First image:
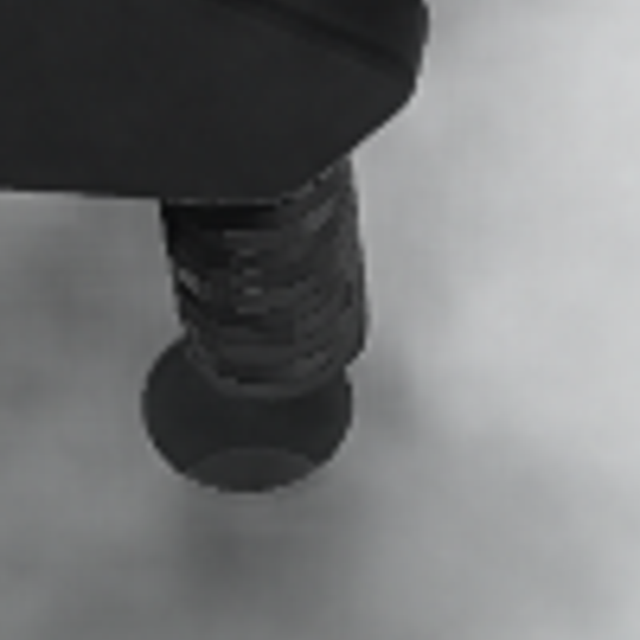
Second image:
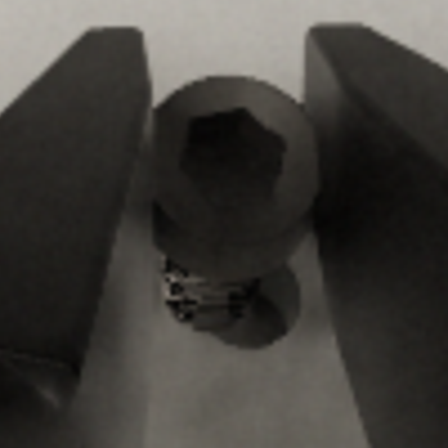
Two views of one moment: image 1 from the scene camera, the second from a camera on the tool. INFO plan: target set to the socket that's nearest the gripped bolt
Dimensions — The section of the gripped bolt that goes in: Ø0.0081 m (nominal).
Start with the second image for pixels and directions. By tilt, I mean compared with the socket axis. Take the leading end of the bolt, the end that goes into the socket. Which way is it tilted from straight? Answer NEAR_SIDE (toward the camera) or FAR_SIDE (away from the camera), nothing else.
FAR_SIDE

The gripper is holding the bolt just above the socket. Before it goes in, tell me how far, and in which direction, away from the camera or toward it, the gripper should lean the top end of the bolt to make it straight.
3 degrees, away from the camera

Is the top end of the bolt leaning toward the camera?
Yes

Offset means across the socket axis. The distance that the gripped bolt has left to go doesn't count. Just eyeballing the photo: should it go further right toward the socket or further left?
It should go further right.

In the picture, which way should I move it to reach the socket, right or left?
right

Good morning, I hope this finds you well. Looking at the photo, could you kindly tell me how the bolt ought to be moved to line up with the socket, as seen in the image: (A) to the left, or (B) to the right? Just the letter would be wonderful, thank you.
B
